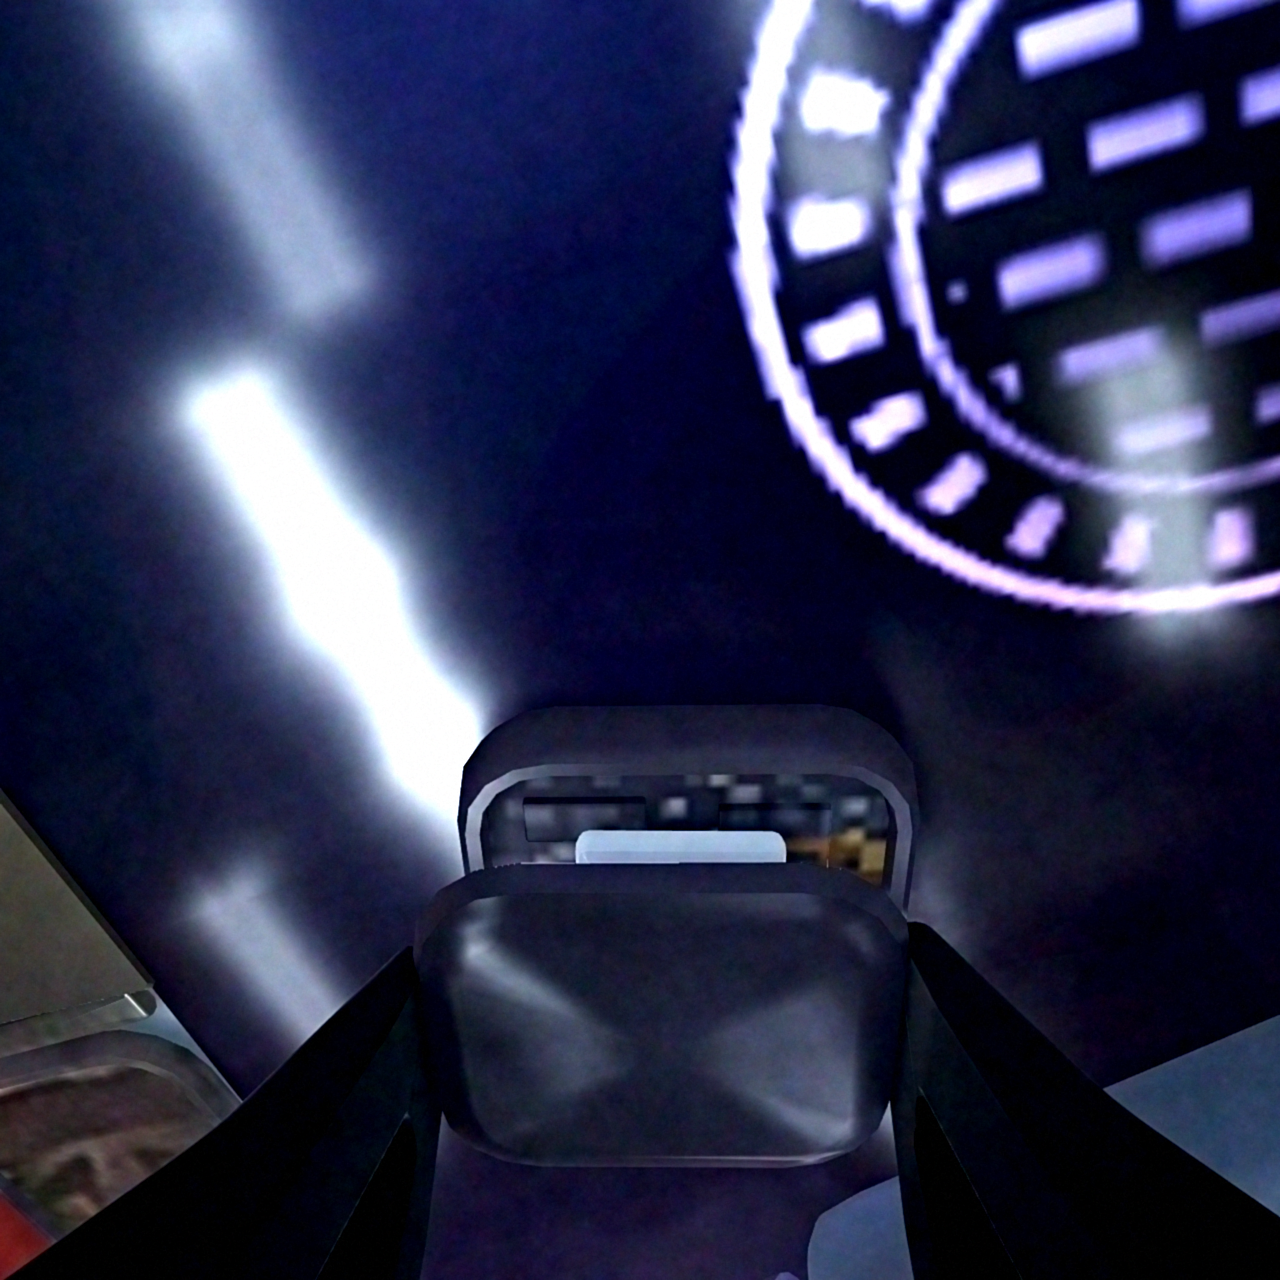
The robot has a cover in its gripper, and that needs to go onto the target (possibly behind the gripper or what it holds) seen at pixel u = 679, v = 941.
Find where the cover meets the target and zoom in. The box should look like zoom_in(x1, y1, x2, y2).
zoom_in(400, 570, 1110, 1280)
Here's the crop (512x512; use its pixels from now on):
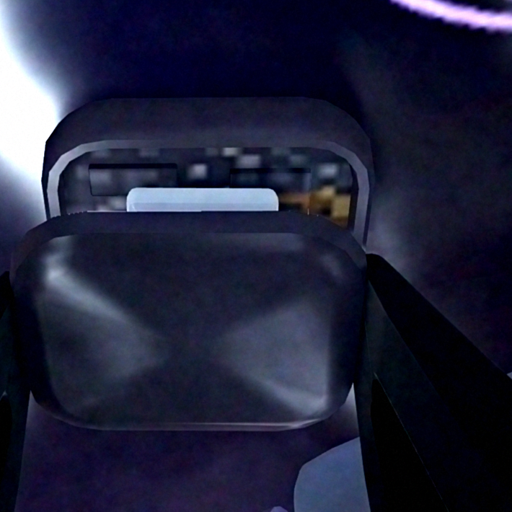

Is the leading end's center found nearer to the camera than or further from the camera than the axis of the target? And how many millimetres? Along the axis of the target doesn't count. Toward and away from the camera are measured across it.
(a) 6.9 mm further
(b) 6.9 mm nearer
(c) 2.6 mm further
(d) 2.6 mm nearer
d

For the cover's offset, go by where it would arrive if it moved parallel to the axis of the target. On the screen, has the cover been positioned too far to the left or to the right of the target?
It has been positioned too far to the left.

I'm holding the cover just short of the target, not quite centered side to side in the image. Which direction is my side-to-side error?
Leftward.

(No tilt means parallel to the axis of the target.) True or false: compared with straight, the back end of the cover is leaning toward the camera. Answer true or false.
true

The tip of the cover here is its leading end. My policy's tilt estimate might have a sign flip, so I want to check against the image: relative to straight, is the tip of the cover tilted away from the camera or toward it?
The tip is tilted away from the camera.

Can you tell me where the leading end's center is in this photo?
[188, 319]

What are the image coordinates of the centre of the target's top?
[201, 268]

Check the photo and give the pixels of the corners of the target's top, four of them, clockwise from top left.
[124, 201], [281, 202], [271, 327], [131, 326]

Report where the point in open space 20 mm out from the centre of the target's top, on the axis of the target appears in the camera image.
[203, 396]

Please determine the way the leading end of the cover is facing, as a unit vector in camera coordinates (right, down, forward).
[0.02, -0.50, 0.87]

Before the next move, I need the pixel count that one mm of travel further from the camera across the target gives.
5.1

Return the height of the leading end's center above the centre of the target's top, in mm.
10.8 mm

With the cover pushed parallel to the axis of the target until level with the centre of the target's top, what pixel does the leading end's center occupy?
[188, 254]
